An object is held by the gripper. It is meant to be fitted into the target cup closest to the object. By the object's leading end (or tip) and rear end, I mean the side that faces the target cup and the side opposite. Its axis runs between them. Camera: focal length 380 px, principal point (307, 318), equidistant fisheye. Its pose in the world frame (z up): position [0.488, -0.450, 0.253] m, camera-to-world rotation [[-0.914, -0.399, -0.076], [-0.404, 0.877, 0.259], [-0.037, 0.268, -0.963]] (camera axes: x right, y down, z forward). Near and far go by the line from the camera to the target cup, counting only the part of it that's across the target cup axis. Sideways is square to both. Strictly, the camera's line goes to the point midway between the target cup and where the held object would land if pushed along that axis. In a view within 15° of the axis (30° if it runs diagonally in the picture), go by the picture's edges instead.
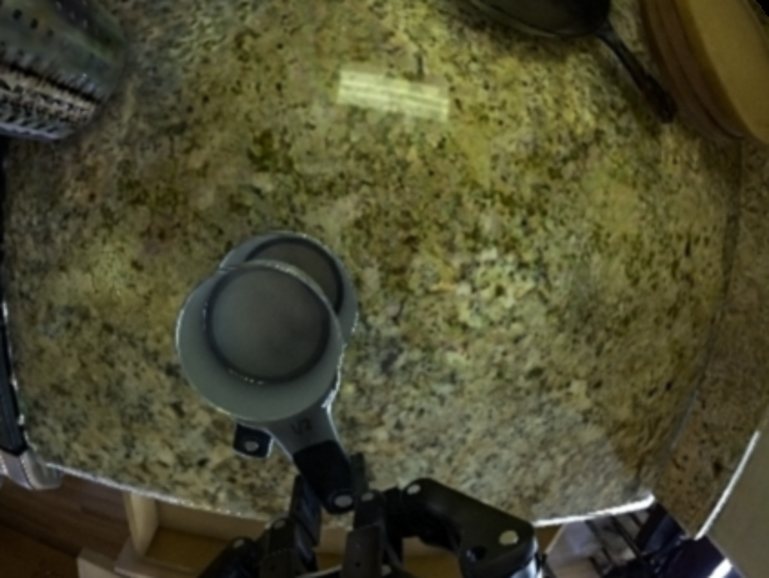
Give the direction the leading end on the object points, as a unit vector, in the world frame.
[0.02, 0.00, -1.00]
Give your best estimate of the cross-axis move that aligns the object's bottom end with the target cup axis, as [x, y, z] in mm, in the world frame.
[-3.8, -4.2, 0.0]
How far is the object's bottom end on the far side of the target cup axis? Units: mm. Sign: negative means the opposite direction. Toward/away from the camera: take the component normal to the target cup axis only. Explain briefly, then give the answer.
Leading end at (266, 325), target cup at (281, 307)
Gap along the axis ≈ 26.6 mm
Pushed straight in, it lands at (272, 311)
Its miss has a component of 7.2 px farther from the camera
Scale that way ≈ 1.69 px/mm
Offset = 7.2 / 1.69 = 4.3 mm
=> 4.3
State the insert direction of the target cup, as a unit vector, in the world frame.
[0.00, 0.00, -1.00]
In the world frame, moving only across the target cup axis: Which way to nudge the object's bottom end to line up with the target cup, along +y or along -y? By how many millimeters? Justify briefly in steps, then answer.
Move right ≈ 3.7 mm, along [-1.00, 0.02, 0.00]
Move farther from the camera ≈ -4.3 mm, along [0.02, 1.00, 0.00]
y: 3.7 × 0.02 + -4.3 × 1.0 = -4.2 mm
=> -y, 4.2 mm
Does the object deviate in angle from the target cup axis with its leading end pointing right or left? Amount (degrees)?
left, 1°
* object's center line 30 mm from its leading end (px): (257, 345)
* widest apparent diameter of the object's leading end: 130 px
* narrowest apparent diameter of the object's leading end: 123 px
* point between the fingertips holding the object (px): (336, 478)
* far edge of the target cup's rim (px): (253, 369)
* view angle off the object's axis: 18°
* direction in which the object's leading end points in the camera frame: [0.02, -0.27, 0.96]
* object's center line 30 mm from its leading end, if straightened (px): (256, 345)
